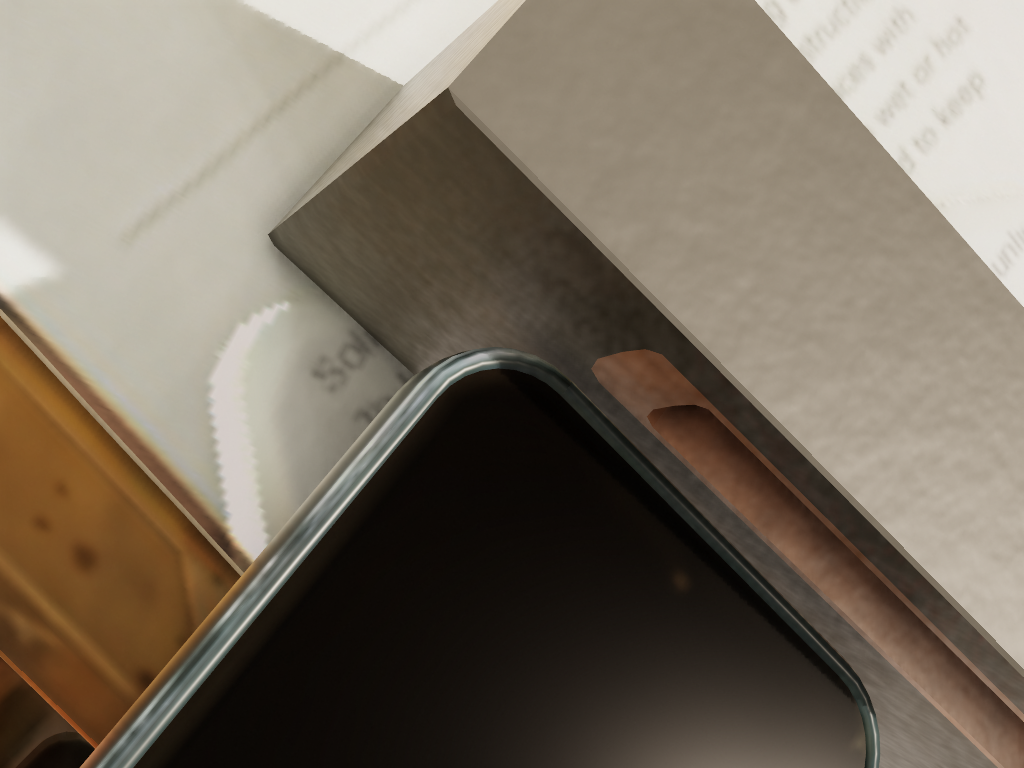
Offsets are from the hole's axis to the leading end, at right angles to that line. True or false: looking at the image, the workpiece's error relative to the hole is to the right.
False
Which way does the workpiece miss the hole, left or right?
left
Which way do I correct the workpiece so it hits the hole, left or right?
right
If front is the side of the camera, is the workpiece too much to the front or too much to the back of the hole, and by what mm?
Too much to the front, 2.1 mm.
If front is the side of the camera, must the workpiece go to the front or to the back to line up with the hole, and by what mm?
To the back, 2.1 mm.
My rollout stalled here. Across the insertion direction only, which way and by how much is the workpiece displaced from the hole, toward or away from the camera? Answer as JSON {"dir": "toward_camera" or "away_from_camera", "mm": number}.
{"dir": "toward_camera", "mm": 2.1}
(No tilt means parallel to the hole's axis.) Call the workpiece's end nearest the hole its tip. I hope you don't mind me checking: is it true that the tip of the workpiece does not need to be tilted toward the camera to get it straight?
No
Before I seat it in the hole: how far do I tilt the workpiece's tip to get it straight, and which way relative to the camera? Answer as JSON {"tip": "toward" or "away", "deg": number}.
{"tip": "toward", "deg": 4.9}
